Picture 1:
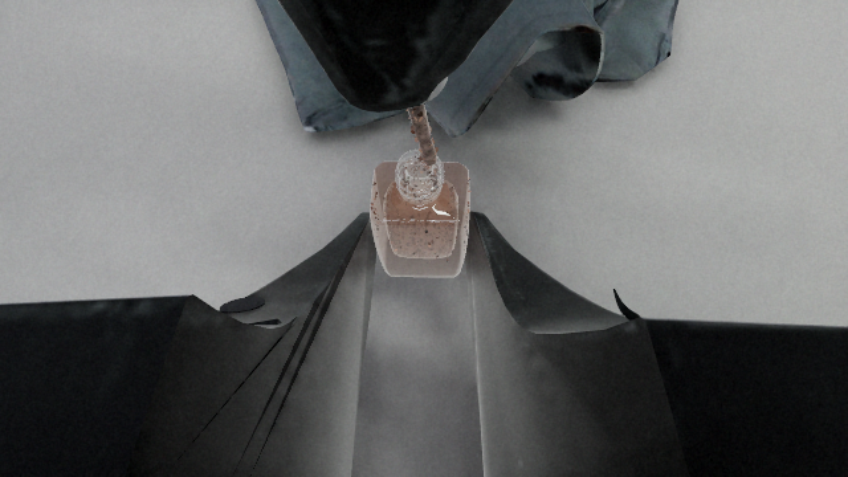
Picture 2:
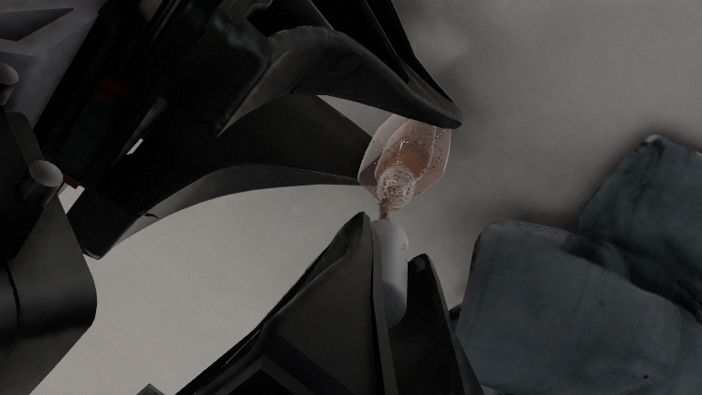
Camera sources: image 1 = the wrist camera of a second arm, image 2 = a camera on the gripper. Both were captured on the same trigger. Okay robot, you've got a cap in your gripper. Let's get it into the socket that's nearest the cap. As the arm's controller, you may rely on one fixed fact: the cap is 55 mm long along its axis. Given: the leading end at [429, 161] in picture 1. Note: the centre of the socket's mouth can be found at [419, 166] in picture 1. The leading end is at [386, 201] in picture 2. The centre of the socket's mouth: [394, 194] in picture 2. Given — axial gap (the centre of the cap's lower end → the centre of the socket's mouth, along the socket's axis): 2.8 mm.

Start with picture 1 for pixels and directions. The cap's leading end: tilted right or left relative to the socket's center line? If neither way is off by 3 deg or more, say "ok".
right
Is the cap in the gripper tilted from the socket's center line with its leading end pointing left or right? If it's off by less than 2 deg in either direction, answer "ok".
right
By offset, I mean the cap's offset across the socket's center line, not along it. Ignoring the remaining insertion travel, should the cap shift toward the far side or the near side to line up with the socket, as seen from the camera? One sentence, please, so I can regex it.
It should shift toward the far side.
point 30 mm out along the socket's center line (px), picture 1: [417, 64]
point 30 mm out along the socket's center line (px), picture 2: [377, 253]
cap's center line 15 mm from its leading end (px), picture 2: [384, 224]
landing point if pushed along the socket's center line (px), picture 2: [387, 197]
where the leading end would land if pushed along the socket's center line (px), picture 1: [429, 168]
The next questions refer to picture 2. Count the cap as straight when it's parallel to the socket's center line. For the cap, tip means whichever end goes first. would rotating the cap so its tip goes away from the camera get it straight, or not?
no
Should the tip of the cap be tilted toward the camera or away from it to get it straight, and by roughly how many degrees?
Toward the camera, 9°
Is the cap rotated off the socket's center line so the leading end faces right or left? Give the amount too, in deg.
5 deg left
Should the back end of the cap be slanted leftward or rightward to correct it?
It should be slanted leftward.
